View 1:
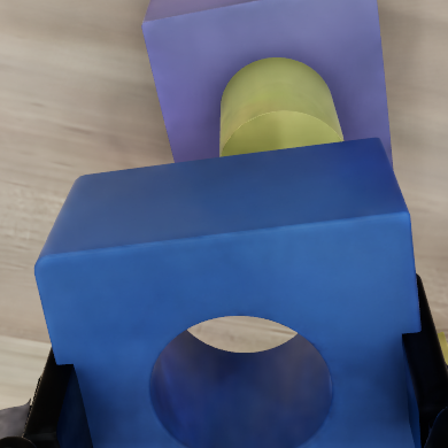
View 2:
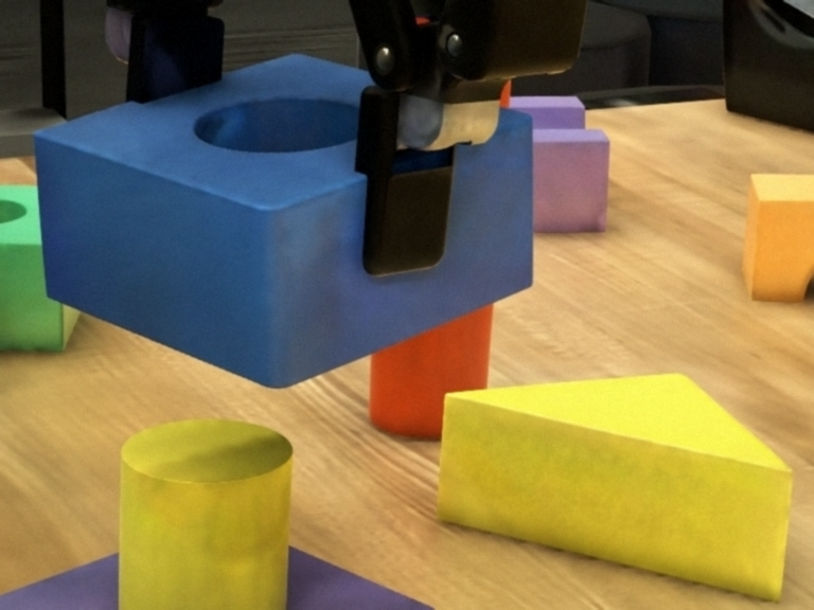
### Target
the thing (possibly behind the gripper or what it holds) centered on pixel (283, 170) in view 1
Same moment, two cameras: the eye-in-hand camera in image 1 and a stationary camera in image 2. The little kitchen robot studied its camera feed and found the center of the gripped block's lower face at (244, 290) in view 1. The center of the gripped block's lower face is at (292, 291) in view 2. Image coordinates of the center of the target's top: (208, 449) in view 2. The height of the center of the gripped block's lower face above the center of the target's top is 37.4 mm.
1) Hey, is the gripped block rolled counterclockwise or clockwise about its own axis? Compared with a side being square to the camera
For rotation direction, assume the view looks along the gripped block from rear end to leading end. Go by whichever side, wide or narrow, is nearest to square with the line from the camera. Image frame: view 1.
Counterclockwise
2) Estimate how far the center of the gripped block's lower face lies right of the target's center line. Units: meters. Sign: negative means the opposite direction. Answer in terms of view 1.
-0.0127
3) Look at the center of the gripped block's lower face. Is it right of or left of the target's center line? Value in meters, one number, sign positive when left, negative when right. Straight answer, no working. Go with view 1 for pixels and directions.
0.0127
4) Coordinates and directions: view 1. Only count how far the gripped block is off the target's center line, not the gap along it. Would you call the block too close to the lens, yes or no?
No
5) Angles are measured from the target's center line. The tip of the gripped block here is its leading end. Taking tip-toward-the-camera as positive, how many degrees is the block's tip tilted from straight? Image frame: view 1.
-5 degrees
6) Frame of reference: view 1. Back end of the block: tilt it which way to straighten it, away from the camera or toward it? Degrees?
Away from the camera, 5°
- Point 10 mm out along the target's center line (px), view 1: (285, 188)
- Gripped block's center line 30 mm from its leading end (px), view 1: (242, 368)
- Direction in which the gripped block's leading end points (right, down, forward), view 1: [0.04, -0.35, 0.94]
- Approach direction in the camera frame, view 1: [0.01, -0.43, 0.90]
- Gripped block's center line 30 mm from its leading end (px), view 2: (285, 159)
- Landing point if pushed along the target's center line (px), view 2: (291, 453)
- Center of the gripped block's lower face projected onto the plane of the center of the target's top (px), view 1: (243, 211)
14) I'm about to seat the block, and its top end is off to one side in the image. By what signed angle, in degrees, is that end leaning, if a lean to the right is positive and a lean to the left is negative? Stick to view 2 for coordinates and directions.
-3°
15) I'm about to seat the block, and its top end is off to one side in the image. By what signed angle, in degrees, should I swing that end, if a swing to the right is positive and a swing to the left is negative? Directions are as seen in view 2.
3°
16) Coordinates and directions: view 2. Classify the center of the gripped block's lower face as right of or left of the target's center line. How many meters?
Right, 0.0181 m
